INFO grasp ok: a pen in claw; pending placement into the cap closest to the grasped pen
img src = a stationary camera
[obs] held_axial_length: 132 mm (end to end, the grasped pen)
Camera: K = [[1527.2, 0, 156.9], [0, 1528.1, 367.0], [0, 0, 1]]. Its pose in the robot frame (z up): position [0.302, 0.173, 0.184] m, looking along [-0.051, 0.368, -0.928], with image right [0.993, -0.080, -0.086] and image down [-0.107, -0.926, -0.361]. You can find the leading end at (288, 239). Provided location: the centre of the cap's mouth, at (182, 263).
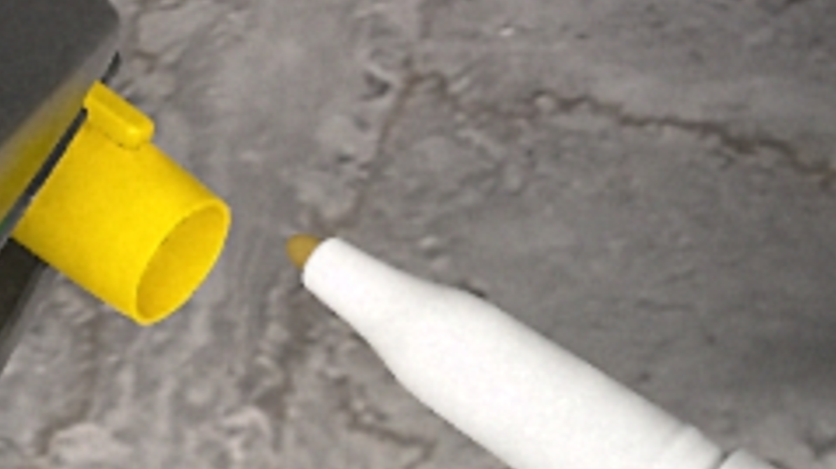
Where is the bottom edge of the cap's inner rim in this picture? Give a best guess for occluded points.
(144, 316)
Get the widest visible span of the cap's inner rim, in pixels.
130 px
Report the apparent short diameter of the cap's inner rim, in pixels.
51 px
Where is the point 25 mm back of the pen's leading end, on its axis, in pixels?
(590, 443)
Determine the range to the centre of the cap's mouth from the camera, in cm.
11.2 cm
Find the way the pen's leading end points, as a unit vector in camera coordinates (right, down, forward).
[-0.74, -0.55, 0.38]
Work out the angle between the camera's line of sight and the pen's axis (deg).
69°
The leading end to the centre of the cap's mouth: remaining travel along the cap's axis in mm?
6.4 mm
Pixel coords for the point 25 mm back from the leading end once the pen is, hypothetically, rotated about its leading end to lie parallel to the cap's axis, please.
(588, 448)
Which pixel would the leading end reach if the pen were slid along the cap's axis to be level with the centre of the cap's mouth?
(219, 191)
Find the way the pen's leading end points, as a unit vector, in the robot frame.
[-0.70, 0.71, -0.09]
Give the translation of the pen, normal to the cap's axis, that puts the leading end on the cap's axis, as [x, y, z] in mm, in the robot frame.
[-3.3, -3.5, -3.8]
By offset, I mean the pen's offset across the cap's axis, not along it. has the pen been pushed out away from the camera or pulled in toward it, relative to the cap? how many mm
pulled in toward the camera, 2.0 mm
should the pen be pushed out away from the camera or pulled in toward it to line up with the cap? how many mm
pushed out away from the camera, 2.0 mm
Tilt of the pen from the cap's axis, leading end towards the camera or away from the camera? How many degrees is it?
away, 1°
